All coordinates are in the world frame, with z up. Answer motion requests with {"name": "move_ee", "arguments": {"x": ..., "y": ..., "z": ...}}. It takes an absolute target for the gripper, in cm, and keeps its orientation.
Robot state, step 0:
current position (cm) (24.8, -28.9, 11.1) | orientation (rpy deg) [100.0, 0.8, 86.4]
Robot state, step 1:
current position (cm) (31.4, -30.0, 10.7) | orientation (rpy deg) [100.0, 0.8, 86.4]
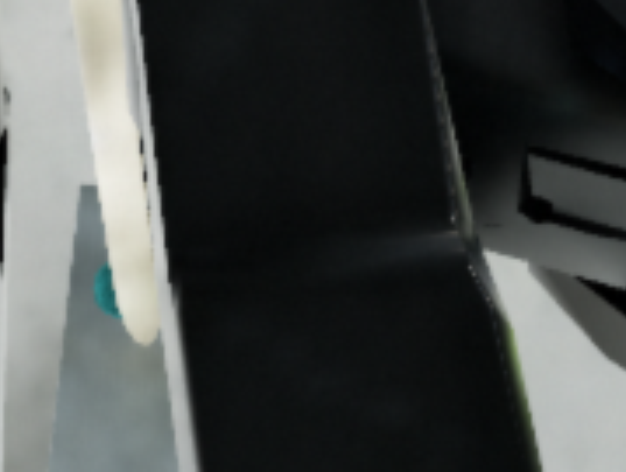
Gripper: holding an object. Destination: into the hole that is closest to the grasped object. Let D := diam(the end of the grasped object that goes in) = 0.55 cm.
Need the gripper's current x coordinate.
31.4
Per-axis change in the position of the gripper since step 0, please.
(6.6, -1.1, -0.4)
